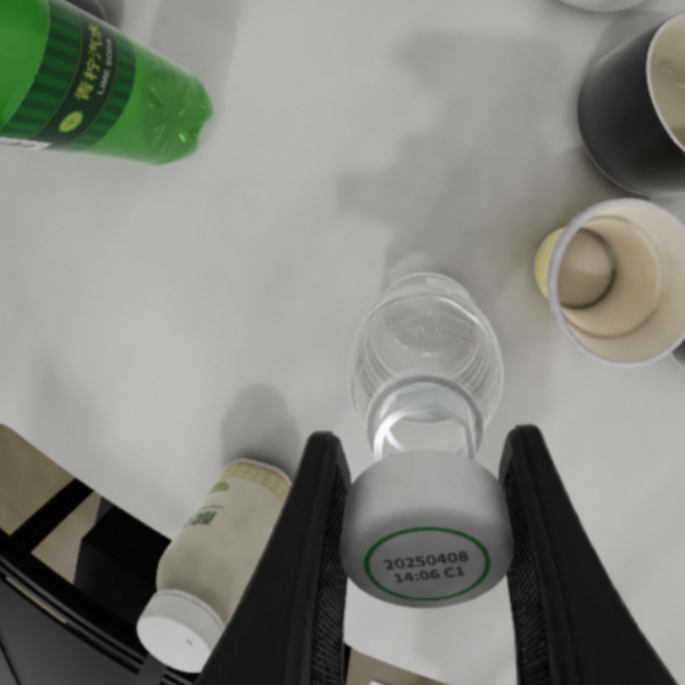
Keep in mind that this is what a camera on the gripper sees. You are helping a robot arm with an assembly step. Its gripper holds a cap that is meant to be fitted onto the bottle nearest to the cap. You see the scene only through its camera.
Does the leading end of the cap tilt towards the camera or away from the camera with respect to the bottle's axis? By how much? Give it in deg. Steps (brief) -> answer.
If it were straight, the cap would be seen about 32° from end-on
It's seen about 47° from end-on
Its back end leans 47 - 32 = 15° away from the camera, so its leading end points towards the camera
=> towards, 15°
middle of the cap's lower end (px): [425, 509]
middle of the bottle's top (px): [424, 451]
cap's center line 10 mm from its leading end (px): [426, 549]
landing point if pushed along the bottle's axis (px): [425, 450]
